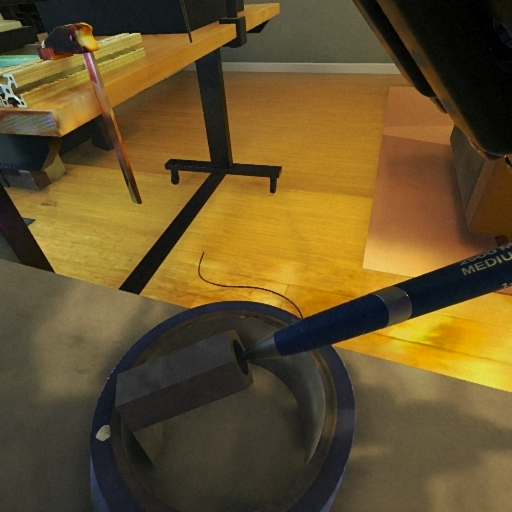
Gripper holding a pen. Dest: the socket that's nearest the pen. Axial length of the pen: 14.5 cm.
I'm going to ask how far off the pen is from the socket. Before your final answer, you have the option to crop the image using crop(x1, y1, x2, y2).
crop(220, 270, 360, 410)
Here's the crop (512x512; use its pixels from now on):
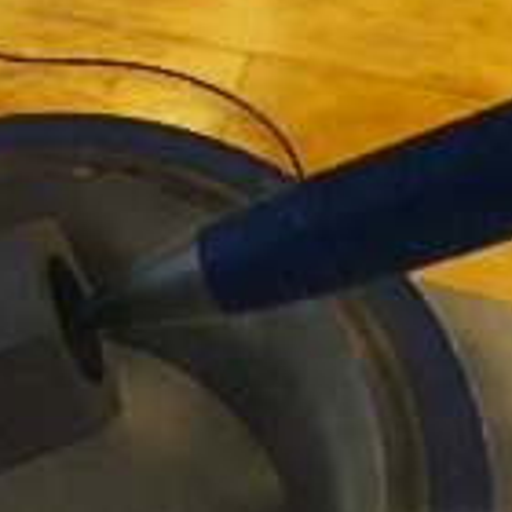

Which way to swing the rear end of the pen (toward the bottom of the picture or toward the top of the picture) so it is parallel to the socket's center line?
up

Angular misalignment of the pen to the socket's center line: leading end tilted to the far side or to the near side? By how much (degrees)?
14 deg to the far side

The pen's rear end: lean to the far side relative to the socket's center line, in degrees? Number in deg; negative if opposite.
-14

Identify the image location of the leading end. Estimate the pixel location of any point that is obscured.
[89, 315]

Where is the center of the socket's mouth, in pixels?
[76, 319]

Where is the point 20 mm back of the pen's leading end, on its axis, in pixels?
[279, 249]

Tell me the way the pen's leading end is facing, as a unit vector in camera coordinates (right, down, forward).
[-0.86, 0.39, 0.34]

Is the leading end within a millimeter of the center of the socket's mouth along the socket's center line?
yes

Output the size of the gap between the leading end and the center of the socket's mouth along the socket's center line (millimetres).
0.8

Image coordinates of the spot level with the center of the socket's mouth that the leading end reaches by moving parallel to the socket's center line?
[81, 318]

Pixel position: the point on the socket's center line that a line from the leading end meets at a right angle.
[84, 316]

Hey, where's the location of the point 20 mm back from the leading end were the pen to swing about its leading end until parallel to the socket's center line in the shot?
[286, 238]

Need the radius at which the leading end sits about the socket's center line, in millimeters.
2.0
